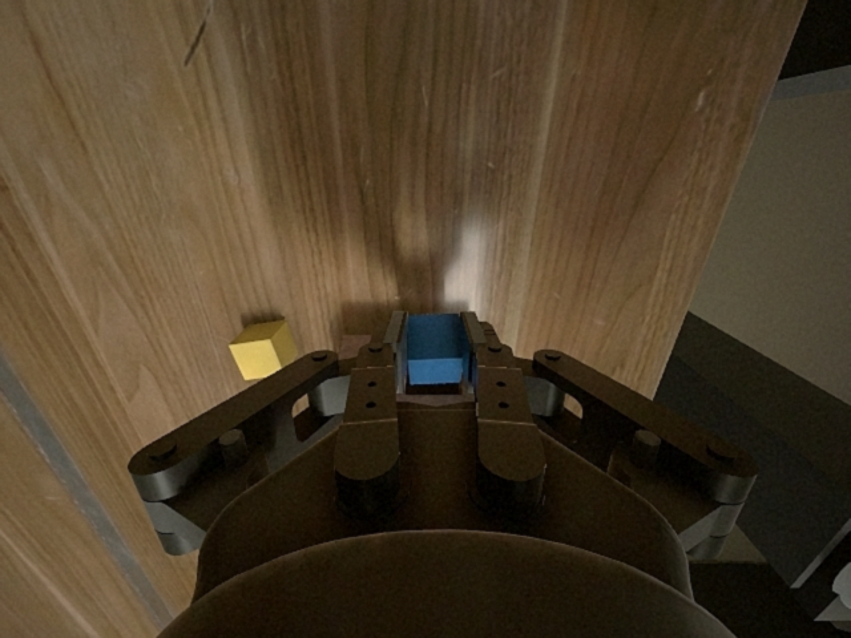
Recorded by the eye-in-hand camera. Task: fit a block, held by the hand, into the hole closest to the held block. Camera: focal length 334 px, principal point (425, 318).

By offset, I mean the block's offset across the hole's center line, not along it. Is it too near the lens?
No
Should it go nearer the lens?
Yes
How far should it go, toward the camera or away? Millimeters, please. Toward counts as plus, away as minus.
+3.1 mm
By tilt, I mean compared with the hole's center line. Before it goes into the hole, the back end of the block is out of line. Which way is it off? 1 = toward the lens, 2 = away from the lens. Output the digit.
1
